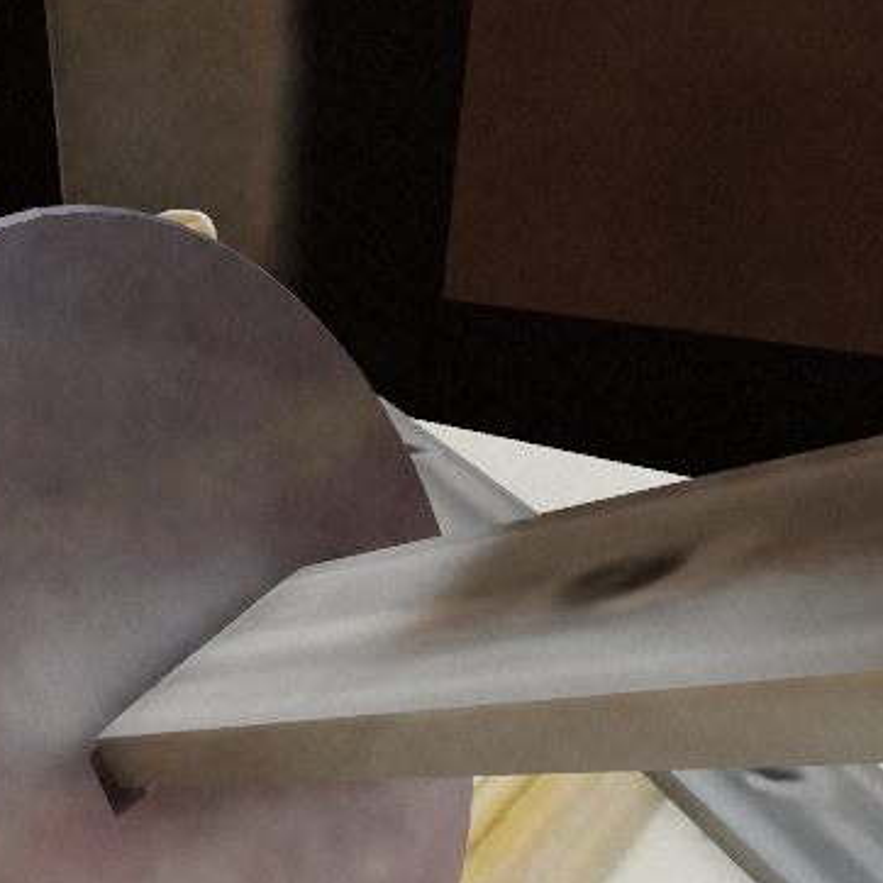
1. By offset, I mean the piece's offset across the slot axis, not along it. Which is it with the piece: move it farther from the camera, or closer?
Move it farther from the camera, 1.1 mm.
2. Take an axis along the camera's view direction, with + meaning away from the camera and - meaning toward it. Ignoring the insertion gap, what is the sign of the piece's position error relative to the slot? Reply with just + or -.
-
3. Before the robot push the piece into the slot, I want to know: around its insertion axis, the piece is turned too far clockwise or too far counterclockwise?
Too far counterclockwise
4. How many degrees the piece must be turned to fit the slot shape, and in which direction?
3° clockwise
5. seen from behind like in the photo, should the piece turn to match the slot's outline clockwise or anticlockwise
clockwise
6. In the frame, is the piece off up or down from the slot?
up
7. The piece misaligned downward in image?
No
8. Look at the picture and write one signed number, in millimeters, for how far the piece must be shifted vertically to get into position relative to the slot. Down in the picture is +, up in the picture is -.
+2.5 mm
